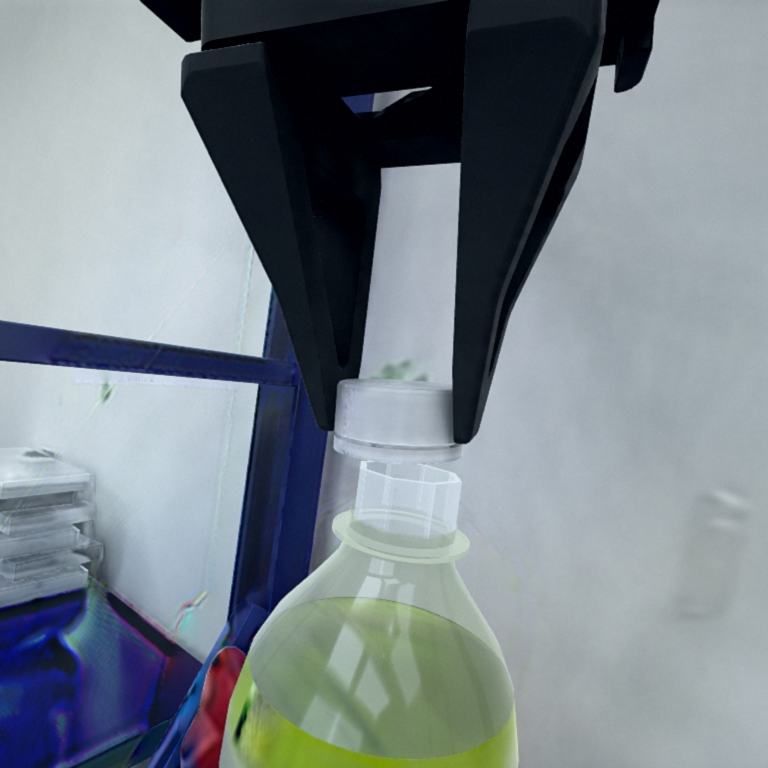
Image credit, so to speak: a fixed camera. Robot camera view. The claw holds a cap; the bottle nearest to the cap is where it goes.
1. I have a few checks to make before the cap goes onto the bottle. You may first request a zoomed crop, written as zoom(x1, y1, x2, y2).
zoom(290, 350, 510, 570)
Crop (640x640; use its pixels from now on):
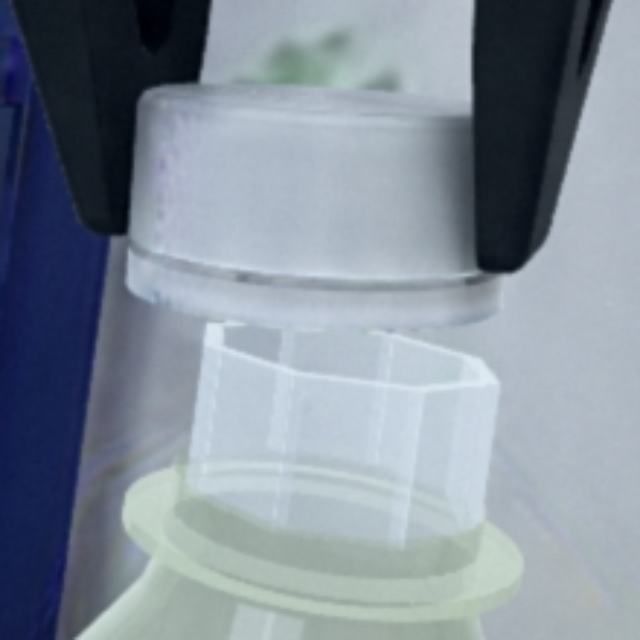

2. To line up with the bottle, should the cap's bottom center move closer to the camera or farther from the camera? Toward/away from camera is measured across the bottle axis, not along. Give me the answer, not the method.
closer

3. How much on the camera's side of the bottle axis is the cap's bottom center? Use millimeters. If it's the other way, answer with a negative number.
-4.1

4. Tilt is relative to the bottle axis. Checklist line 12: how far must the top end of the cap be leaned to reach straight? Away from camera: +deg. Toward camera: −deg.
3.1°

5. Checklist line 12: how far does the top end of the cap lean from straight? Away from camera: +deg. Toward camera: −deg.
-3.1°
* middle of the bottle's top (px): (346,351)
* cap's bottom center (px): (313,289)
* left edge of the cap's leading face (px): (129,276)
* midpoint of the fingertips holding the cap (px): (312,246)
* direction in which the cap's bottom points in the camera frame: [-0.06, 1.00, 0.07]
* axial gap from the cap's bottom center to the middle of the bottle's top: 4.0 mm
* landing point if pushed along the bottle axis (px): (307,337)
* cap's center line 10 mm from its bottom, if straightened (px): (330,169)
